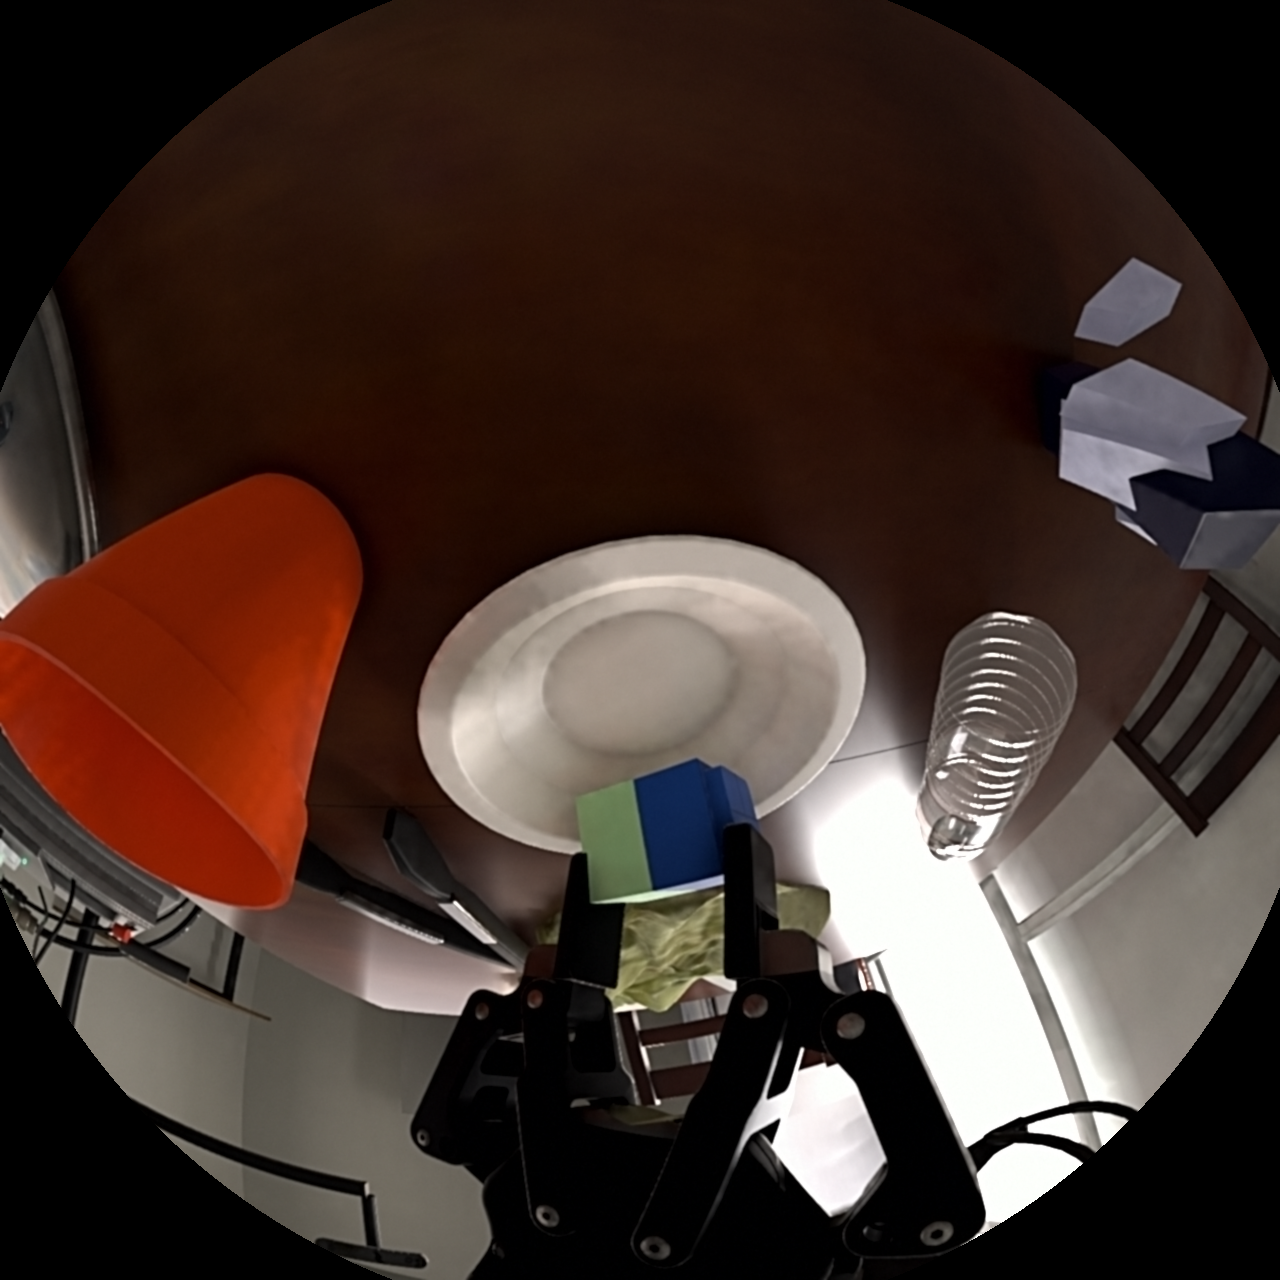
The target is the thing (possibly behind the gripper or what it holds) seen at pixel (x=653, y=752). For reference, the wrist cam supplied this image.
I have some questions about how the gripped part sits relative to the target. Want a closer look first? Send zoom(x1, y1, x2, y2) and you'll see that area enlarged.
zoom(300, 330, 1040, 1070)
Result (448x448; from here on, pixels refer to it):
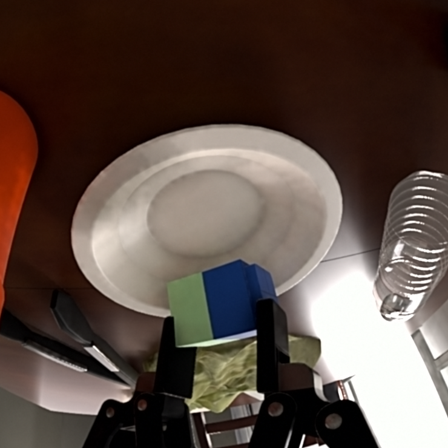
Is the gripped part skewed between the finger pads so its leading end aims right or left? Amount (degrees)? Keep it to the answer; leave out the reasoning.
5° left
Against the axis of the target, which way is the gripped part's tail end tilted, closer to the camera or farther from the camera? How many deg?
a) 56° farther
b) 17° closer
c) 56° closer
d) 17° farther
d
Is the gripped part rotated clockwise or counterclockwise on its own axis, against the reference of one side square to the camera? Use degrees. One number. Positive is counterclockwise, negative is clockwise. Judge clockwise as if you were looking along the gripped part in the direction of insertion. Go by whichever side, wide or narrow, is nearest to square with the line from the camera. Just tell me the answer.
24
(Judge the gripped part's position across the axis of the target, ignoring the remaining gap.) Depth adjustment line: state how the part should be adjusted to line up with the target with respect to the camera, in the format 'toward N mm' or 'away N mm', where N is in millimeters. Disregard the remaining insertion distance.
toward 7.0 mm
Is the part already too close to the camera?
No
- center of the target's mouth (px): (214, 255)
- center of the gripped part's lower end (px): (216, 278)
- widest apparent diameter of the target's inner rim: 247 px
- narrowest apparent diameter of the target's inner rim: 165 px
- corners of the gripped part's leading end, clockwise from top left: (166, 282), (240, 258), (262, 272), (199, 292)
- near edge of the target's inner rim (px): (192, 147)
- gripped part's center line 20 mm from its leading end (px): (224, 316)
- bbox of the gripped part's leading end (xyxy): [166, 258, 262, 292]
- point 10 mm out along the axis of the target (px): (217, 271)
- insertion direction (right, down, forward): [-0.14, -0.61, 0.78]
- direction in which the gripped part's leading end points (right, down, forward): [-0.16, -0.81, 0.57]
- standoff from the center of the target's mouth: 8.9 mm
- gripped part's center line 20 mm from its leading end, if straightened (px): (224, 313)
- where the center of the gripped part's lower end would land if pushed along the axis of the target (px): (213, 264)
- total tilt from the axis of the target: 17°
